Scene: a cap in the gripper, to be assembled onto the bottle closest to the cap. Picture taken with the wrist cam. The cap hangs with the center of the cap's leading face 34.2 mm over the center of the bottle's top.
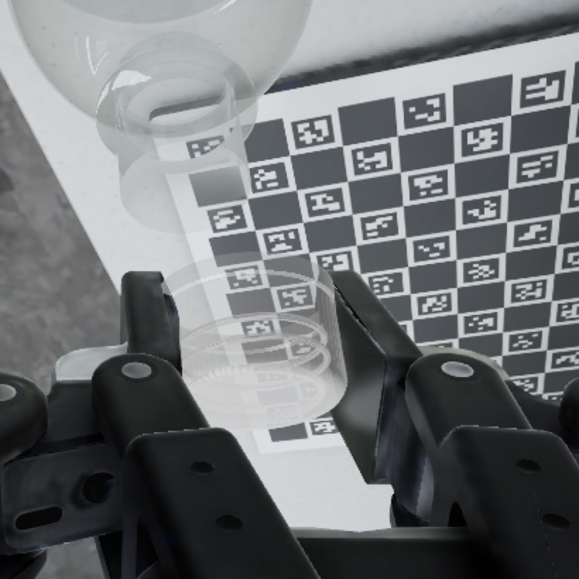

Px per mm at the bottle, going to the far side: 3.9
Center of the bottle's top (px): (176, 120)
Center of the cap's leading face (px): (243, 296)
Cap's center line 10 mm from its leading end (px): (248, 348)
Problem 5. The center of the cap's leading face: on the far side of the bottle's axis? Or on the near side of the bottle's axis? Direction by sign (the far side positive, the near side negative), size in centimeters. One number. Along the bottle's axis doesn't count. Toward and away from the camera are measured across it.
1.3
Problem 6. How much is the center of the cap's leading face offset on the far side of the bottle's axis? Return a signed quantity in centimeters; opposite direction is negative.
1.3
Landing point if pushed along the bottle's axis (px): (221, 162)
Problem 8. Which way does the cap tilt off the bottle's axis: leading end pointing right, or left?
Right
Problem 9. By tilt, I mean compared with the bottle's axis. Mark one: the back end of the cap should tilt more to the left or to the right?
right
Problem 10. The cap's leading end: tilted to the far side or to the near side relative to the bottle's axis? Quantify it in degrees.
10.3 degrees to the near side
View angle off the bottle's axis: 41.3 degrees
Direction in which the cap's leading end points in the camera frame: [0.00, -0.85, 0.53]
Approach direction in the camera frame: [-0.01, -0.73, 0.68]
